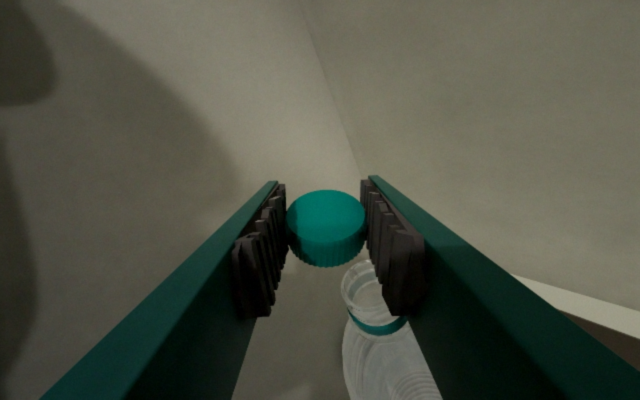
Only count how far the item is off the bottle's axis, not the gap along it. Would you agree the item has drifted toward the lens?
No
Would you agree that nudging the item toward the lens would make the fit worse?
No
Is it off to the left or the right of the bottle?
left
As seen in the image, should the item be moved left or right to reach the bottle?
Right
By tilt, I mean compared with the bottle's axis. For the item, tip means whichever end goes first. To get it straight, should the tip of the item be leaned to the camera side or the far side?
Lean it 18° to the camera side.
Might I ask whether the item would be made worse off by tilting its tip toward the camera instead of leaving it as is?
No
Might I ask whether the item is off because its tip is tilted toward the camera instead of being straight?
No
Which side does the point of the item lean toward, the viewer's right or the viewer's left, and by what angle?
The viewer's left, 17°
